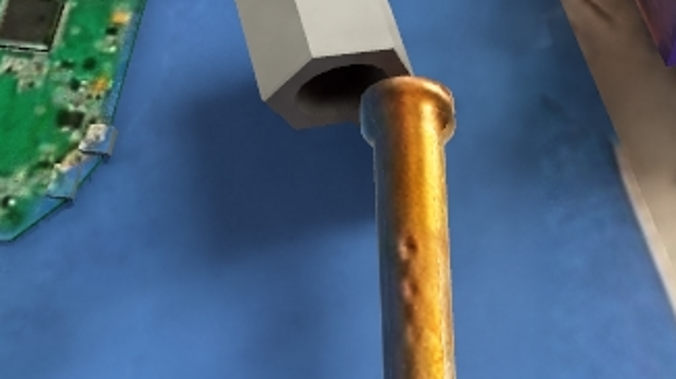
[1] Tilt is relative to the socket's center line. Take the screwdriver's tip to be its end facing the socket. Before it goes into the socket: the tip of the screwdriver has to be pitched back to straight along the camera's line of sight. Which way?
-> Toward the lens

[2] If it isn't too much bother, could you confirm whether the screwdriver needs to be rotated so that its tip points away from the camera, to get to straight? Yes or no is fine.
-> No

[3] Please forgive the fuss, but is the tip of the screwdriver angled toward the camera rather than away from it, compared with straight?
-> No

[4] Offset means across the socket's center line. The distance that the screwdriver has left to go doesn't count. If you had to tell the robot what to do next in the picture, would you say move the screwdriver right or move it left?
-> I'd say move it left.

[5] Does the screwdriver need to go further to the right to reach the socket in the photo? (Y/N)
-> N

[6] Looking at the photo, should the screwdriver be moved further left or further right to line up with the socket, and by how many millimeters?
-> Further left, 10 mm

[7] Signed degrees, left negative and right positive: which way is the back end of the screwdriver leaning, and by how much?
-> -14°

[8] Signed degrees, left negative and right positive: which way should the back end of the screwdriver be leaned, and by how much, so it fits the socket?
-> +14°
